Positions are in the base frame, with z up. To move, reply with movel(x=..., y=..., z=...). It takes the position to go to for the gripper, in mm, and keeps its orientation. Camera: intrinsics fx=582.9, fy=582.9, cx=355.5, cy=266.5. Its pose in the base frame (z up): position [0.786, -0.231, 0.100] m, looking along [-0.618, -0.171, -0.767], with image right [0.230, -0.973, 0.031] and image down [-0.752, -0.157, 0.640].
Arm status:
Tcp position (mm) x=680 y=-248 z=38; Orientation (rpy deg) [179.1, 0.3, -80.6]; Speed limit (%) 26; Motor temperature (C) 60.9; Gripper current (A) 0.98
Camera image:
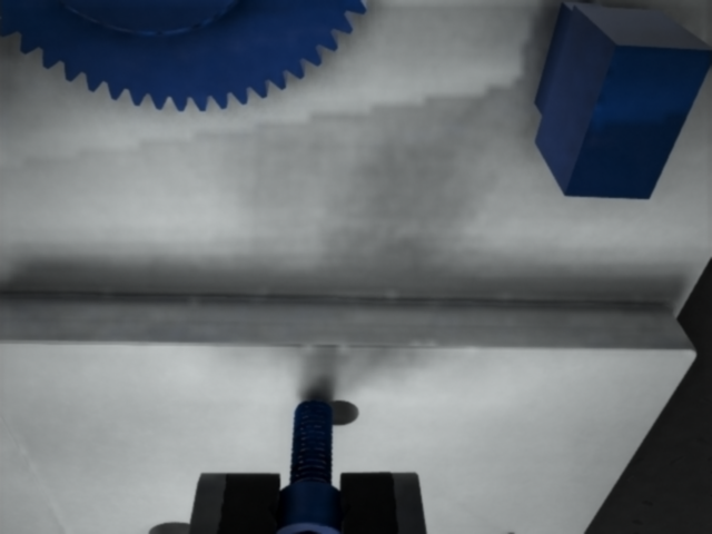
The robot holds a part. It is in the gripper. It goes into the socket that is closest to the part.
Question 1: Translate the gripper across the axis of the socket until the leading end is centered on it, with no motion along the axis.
movel(x=677, y=-254, z=38)
